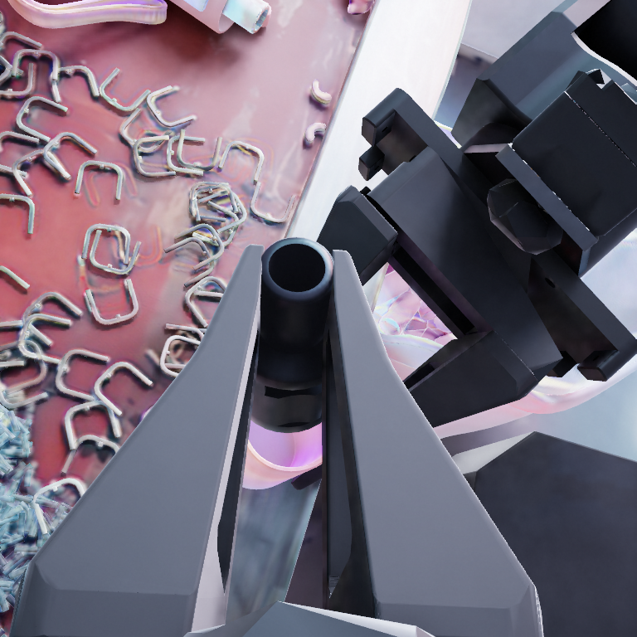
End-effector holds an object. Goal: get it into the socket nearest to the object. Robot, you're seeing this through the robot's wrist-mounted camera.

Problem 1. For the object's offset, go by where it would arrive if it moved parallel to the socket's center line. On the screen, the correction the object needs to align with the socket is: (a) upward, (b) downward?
(b) downward

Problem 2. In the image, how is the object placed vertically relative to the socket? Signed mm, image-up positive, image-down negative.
+3 mm

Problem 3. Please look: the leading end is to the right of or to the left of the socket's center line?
Left

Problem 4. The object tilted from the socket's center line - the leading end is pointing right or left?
Right

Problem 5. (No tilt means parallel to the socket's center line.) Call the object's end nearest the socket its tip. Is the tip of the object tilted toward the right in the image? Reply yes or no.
yes

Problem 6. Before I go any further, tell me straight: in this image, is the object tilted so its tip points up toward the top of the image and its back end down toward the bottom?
No
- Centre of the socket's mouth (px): [291, 418]
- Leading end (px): [287, 381]
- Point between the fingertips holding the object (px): [296, 265]
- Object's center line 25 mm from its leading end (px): [291, 335]
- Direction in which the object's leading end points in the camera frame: [-0.07, 0.47, 0.88]
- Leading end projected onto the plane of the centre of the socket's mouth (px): [263, 406]
